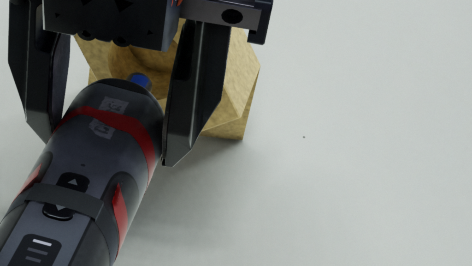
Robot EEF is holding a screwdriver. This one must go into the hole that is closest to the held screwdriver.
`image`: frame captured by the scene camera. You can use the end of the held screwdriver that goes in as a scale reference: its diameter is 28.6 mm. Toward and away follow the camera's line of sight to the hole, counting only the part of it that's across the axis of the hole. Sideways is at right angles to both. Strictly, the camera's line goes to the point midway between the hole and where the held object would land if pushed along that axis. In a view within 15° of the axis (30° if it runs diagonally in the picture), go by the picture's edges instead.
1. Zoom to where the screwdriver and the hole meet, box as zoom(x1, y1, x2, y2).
zoom(30, 0, 290, 260)
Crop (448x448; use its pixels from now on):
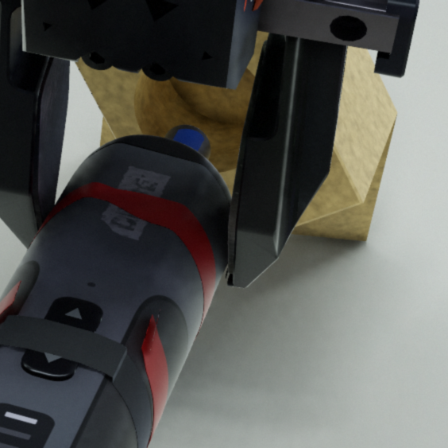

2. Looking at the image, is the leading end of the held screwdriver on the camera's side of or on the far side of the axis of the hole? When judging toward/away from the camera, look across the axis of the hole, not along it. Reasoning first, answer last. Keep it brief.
Leading end at (187, 146), hole at (201, 110)
Gap along the axis ≈ 23.5 mm
Pushed straight in, it lands at (212, 101)
Its miss has a component of 13.2 px towards the camera
Scale that way ≈ 4.06 px/mm
Offset = 13.2 / 4.06 = 3.3 mm
Answer: camera's side

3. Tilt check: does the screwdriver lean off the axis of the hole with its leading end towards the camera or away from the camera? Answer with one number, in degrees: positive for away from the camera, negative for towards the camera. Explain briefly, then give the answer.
If it were straight, the screwdriver would be seen about 29° from end-on
It's seen about 28° from end-on
Its back end leans 29 - 28 = 1° towards the camera, so its leading end points away from the camera
Answer: +1

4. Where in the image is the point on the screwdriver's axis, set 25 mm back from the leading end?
(160, 199)

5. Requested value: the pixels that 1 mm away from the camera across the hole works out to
4.0

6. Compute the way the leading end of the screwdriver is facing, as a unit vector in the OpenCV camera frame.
[0.15, -0.45, 0.88]

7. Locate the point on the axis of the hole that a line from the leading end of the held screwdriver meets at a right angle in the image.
(176, 155)
